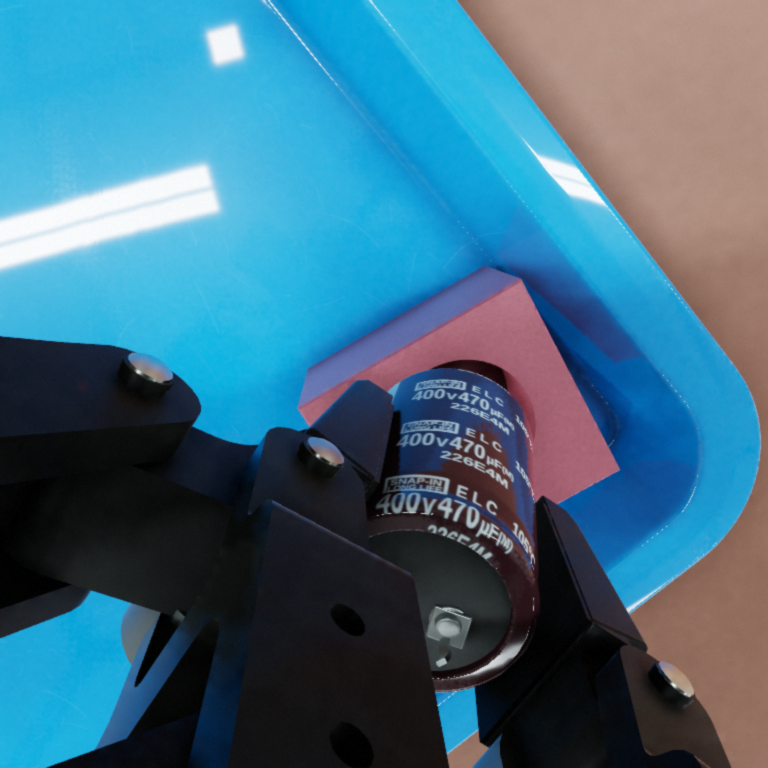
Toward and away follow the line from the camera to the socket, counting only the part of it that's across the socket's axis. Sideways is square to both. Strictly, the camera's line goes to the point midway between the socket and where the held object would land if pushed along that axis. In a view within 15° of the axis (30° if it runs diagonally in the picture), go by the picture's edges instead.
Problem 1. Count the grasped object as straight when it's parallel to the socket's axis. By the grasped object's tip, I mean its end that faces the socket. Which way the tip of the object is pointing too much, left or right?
It points too much to the right.
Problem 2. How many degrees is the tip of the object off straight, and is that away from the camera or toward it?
3°, toward the camera
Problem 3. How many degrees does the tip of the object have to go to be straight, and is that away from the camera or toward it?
3°, away from the camera
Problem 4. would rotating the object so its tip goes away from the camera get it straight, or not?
yes
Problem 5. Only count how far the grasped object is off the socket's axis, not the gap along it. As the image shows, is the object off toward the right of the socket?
No
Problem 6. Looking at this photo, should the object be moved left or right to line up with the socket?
It should be moved right.
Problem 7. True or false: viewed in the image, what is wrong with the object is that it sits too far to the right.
False
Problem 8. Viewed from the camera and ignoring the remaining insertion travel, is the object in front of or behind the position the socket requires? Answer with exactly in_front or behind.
in_front
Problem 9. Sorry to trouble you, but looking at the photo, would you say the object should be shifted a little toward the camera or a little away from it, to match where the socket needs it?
away
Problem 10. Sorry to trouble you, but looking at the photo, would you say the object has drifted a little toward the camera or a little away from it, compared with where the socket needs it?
toward
